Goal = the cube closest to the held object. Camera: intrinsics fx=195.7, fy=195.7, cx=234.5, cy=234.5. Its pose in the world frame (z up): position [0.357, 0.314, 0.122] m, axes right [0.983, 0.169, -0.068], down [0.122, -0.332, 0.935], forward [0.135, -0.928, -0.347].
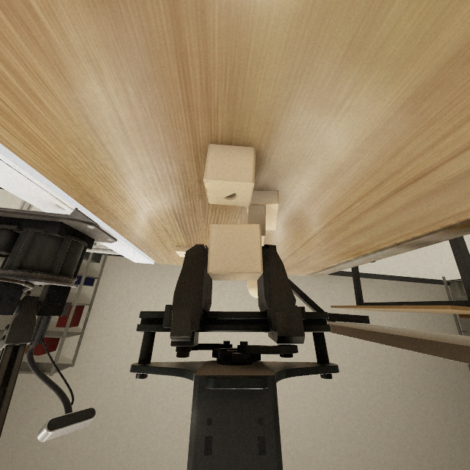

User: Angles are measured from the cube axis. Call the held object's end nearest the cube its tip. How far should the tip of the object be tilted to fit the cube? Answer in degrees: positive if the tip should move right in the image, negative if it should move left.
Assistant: +4°

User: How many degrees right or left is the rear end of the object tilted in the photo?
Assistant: 4° right.

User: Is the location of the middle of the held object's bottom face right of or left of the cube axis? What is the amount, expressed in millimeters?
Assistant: Right, 6.4 mm

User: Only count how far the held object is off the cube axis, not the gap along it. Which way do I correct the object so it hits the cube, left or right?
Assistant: left

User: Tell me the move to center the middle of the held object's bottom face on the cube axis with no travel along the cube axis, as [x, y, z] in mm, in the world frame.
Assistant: [-7.2, 6.4, 0.0]

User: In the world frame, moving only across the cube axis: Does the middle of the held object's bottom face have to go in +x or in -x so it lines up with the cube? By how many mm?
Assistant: -x, 7.2 mm

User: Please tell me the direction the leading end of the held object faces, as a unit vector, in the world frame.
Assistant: [-0.07, -0.02, -1.00]

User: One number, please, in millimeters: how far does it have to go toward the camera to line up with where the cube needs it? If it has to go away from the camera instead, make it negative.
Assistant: +7.2 mm

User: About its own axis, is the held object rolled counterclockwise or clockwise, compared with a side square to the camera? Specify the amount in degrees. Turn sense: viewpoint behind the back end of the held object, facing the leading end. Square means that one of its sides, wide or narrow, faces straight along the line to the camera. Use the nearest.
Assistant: 0 degrees

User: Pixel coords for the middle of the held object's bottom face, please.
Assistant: [235, 232]

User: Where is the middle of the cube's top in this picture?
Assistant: [228, 195]

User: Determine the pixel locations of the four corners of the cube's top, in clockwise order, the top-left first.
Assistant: [203, 180], [254, 184], [250, 207], [208, 204]

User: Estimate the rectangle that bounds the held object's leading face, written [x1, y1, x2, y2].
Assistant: [209, 223, 261, 240]

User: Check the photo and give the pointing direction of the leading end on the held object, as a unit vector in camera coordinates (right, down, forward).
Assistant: [0.00, -0.94, 0.35]

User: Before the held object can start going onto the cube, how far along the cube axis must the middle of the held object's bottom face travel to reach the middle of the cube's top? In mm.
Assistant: 23.7 mm

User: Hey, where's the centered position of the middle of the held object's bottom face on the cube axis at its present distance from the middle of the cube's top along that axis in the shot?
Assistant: [226, 227]

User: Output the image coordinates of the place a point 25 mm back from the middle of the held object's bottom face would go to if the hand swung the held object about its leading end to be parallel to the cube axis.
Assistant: [232, 269]

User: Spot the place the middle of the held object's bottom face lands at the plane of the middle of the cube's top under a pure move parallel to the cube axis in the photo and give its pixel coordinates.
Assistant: [237, 201]
